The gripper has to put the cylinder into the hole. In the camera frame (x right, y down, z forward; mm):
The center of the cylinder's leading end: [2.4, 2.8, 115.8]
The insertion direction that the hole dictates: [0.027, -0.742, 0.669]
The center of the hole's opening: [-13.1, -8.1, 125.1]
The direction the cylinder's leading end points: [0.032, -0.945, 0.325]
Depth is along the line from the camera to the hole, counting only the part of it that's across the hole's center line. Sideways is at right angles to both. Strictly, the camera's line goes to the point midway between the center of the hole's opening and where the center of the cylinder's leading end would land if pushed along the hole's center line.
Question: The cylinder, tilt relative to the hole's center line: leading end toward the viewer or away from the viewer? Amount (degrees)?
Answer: toward, 23.0 degrees
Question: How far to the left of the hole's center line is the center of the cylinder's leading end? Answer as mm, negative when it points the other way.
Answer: -15.8
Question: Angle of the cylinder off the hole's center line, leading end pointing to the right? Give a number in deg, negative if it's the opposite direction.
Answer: -1.6
